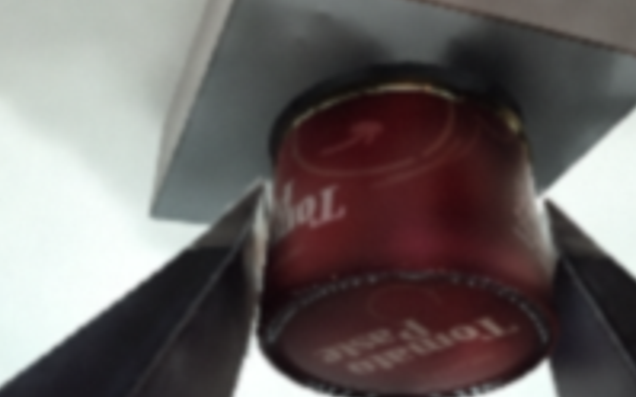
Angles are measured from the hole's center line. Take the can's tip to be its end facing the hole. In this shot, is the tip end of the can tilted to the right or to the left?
It's tilted to the right.
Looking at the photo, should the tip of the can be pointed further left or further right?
It should be pointed further left.
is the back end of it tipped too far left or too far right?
left
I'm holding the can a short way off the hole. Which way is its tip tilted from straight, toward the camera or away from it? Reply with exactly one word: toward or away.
away
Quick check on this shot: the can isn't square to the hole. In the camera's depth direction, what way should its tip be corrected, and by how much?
Toward the camera, 6°
